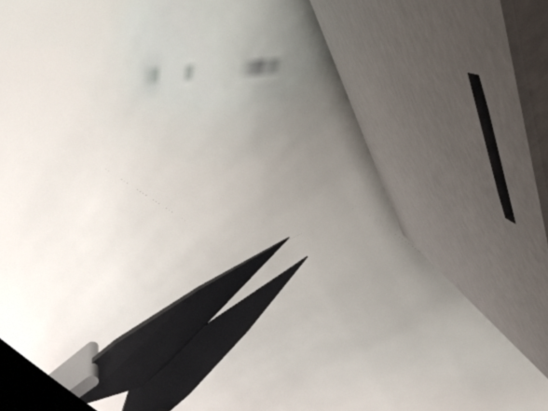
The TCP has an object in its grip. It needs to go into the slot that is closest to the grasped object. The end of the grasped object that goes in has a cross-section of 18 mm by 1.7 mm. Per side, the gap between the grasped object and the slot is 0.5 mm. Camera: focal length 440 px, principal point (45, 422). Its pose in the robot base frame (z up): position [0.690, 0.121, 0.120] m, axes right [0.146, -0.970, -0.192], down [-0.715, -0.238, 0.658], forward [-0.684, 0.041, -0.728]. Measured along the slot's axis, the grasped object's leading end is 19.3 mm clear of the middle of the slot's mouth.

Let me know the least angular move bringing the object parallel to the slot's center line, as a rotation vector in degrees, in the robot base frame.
[-2, -2, -10]
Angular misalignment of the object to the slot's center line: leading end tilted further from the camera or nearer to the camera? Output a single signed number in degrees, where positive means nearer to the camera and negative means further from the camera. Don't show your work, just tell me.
2
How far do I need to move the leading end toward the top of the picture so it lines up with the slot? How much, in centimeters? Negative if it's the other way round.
-0.23
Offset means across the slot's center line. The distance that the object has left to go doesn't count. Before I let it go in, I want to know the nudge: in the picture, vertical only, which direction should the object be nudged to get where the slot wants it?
Down
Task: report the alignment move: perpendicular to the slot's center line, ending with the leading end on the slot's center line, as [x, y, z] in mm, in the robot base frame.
[-1.3, -1.7, 0.9]
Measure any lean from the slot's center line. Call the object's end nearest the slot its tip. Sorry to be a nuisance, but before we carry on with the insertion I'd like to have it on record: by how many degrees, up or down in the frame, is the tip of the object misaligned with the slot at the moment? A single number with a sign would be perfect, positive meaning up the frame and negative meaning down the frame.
+10°
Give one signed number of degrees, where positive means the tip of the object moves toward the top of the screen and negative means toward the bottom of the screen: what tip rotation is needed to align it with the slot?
-10
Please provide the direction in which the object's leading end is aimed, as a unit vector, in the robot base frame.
[0.88, -0.48, -0.05]
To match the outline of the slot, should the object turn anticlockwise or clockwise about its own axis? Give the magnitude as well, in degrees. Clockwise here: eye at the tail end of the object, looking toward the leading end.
Anticlockwise, 5°
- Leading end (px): (298, 246)
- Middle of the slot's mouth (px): (493, 153)
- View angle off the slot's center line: 74°
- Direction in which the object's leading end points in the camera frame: [0.60, -0.55, -0.58]
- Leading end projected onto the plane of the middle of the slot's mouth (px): (483, 134)
